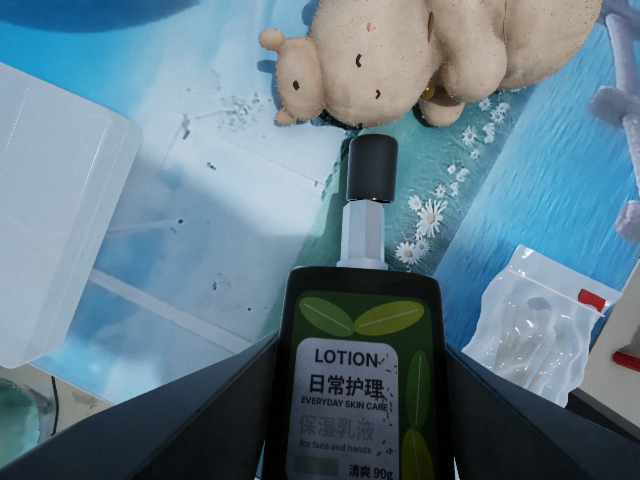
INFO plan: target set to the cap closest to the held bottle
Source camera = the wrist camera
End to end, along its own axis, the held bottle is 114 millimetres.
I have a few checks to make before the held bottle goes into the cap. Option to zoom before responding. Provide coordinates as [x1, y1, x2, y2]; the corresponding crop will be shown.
[280, 190, 460, 370]
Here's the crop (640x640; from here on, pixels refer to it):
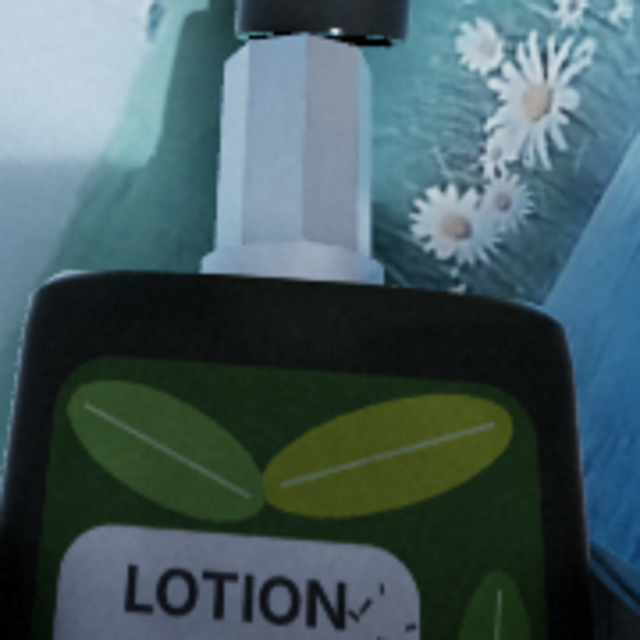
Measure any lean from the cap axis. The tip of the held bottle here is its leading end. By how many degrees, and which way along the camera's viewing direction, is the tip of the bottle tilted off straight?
22° away from the camera
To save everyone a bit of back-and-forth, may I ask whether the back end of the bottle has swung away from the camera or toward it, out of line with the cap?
Toward
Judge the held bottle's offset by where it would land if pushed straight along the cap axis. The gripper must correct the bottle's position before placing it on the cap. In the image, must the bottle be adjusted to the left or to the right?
To the right
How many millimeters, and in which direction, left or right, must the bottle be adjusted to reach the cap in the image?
3 mm, right
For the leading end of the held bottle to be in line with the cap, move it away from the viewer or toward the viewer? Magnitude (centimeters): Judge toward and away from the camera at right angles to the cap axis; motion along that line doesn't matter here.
Can't tell exactly from this view: probably between 0.5 cm away and 2.6 cm away. A closer look or another angle would help.
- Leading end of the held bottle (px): (297, 67)
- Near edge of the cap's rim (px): (322, 33)
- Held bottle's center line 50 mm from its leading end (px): (283, 522)
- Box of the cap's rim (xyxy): [247, 33, 395, 47]
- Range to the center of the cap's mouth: 13.6 cm
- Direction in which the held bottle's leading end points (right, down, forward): [0.08, -0.94, 0.33]
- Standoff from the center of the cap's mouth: 0.4 cm
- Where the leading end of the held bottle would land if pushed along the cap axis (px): (299, 31)
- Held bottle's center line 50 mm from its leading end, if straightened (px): (271, 494)
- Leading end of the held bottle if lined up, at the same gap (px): (319, 73)
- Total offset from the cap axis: 1.1 cm
